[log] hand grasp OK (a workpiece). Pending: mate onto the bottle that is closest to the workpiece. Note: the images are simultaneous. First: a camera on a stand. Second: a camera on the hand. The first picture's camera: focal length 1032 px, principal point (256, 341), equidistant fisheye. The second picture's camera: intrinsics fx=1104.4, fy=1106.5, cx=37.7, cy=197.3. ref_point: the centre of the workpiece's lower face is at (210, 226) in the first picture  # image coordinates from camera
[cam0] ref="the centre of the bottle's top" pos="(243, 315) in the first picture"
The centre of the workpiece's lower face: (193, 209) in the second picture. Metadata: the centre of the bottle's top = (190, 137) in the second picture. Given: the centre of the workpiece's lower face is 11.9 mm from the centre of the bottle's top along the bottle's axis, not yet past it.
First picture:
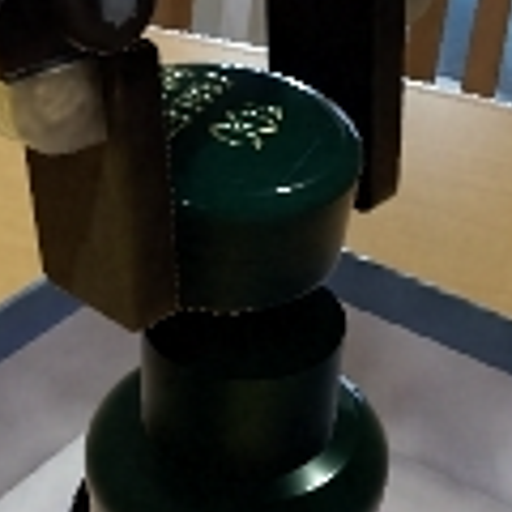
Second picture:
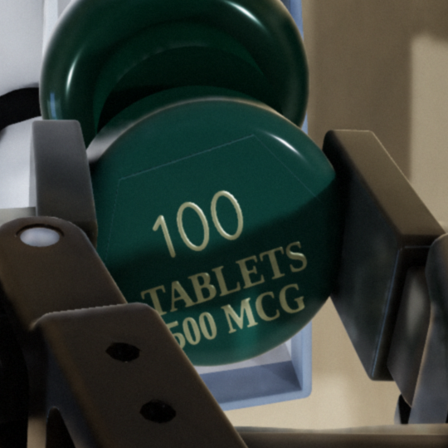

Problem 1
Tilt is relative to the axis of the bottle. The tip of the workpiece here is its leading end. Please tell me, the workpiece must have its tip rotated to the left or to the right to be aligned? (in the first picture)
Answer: To the right.

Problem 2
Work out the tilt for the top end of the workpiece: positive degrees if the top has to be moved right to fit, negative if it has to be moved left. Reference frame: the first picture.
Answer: -4°

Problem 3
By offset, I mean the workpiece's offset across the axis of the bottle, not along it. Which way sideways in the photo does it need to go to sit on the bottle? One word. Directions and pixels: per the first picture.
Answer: right

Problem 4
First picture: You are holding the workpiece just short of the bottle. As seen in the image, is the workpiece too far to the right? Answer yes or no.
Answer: No

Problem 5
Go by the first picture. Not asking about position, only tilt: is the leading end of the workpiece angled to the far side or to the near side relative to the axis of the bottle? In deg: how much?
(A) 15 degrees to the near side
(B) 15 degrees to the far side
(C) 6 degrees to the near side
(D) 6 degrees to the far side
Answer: D

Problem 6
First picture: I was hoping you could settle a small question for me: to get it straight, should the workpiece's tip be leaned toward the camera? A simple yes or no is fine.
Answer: Yes

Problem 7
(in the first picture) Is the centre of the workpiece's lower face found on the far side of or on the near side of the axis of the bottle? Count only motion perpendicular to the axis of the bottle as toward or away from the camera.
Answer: Far side
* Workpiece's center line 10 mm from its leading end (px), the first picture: (217, 170)
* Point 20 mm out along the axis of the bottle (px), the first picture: (249, 198)
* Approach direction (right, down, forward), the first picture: [-0.05, 0.80, 0.60]
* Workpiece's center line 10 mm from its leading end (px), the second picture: (203, 226)
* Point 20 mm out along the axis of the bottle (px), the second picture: (205, 180)
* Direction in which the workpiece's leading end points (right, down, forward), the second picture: [-0.01, -0.25, 0.97]
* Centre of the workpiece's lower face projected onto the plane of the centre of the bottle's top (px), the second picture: (185, 182)
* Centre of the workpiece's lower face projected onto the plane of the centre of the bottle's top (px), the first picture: (208, 292)

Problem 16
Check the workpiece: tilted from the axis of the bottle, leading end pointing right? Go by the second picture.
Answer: No

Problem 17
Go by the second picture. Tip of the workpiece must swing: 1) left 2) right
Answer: 2

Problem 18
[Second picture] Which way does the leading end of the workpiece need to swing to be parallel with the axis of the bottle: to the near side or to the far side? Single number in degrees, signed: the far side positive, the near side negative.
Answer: -6

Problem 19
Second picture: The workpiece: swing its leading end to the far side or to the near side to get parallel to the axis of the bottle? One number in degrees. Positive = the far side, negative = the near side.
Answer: -6
